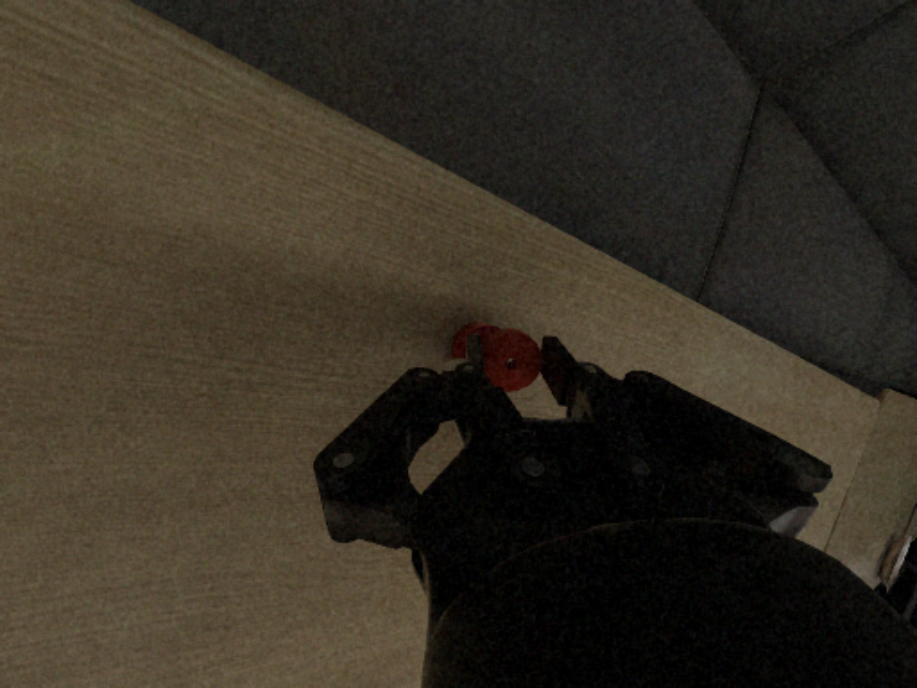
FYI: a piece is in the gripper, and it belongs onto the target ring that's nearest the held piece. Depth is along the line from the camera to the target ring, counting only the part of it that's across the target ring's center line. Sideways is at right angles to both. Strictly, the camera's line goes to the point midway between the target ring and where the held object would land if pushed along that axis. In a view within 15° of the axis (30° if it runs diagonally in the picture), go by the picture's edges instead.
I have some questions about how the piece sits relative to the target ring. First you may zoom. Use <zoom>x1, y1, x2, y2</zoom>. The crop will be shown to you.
<zoom>400, 260, 580, 440</zoom>
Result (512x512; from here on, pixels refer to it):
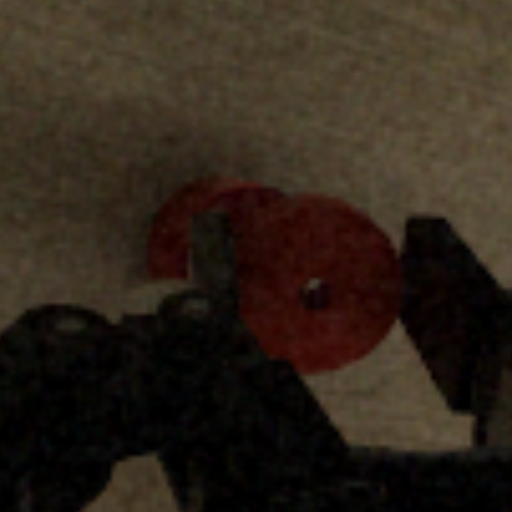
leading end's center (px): [305, 275]
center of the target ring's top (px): [248, 264]
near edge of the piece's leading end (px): [231, 235]
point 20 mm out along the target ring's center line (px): [298, 286]
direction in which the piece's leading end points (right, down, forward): [-0.03, -0.34, 0.94]
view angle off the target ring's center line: 34°
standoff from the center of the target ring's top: 17.9 mm
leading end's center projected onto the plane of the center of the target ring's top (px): [260, 257]
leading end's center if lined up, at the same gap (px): [293, 283]

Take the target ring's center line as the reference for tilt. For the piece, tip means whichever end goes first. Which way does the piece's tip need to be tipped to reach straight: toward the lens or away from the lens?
Toward the lens, by 19°.

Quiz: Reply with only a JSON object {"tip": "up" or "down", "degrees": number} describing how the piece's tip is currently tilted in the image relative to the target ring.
{"tip": "up", "degrees": 17}

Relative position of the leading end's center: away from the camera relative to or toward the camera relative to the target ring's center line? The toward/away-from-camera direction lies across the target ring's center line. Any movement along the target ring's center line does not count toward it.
away

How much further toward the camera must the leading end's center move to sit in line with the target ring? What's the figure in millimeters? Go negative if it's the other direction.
2.1
